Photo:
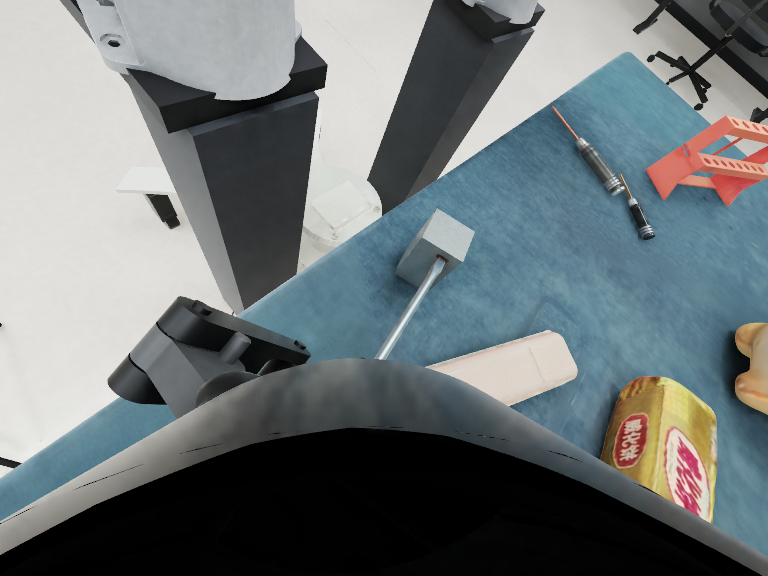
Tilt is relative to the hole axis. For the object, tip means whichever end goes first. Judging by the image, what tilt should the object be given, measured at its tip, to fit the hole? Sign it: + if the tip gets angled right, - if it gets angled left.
-5.4°
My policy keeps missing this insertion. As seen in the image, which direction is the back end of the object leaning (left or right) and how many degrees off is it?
Left, 5.4 degrees
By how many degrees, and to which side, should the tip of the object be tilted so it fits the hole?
5.4° to the left
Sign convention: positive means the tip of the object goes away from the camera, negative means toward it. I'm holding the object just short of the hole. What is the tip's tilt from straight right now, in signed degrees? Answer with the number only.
7.7
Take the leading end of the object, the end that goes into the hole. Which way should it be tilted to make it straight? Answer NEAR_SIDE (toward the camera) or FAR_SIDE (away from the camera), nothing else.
NEAR_SIDE
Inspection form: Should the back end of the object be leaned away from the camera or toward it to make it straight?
The back end should be leaned 7.7° away from the camera.
